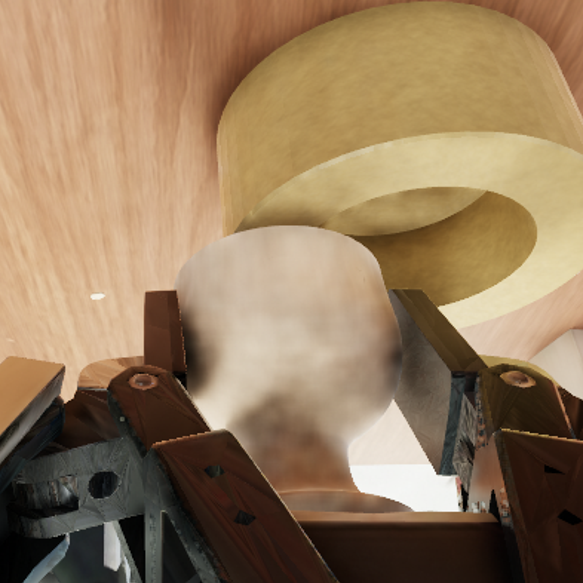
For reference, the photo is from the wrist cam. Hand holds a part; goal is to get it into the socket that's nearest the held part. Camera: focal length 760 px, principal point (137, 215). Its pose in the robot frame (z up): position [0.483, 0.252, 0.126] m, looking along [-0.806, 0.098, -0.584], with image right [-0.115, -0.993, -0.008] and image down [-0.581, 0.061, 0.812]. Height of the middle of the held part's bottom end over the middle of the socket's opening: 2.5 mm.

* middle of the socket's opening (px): (410, 257)
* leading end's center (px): (275, 286)
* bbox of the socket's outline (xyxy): [292, 187, 537, 313]
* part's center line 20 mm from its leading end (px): (285, 366)
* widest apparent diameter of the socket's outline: 247 px
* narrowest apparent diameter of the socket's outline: 120 px
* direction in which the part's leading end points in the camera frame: [0.01, -0.78, 0.63]
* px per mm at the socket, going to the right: 4.8
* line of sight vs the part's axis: 57°
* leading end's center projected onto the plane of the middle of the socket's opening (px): (274, 277)
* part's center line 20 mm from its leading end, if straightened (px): (284, 369)
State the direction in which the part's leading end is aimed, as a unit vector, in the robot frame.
[-0.06, 0.00, -1.00]
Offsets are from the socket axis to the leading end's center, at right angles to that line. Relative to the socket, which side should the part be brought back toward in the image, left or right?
Right
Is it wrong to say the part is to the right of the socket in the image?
Yes
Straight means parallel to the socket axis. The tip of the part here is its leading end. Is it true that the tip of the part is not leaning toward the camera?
Yes
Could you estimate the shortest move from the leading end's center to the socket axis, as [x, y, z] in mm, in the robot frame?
[5.3, -29.4, 0.0]
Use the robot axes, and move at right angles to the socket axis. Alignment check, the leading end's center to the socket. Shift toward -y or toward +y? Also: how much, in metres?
0.029 m -y
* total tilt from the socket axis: 3°
